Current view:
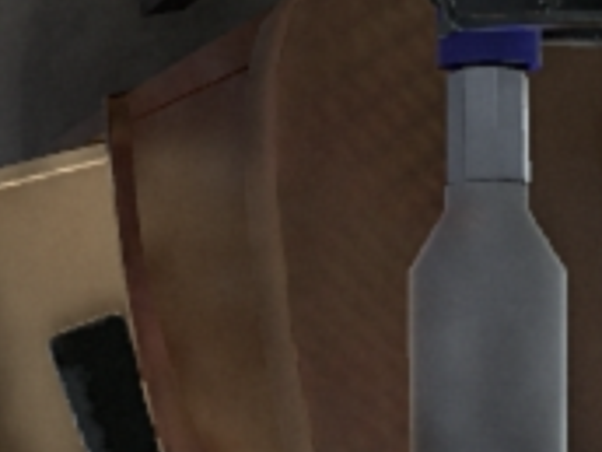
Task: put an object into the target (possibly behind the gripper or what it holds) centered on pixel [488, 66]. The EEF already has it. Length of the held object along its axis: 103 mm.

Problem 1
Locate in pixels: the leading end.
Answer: (487, 77)
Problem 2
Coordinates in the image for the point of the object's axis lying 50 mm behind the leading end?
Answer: (490, 376)
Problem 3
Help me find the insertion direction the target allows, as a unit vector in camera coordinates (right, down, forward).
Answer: [0.00, -0.99, -0.11]
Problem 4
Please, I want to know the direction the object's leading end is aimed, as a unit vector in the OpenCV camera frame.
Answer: [-0.01, -1.00, 0.03]
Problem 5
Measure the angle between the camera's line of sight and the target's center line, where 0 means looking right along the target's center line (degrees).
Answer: 83°
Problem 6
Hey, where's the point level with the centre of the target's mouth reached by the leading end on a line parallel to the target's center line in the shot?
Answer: (487, 65)
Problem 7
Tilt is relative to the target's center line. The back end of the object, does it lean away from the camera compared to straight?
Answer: No
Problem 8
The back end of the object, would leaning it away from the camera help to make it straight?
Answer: Yes
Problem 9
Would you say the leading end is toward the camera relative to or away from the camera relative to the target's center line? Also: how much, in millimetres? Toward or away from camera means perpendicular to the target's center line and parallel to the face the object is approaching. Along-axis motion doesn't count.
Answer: Hard to tell from this view: probably between 15.0 mm toward and 5.0 mm away. I'd look again from closer, or from another side.
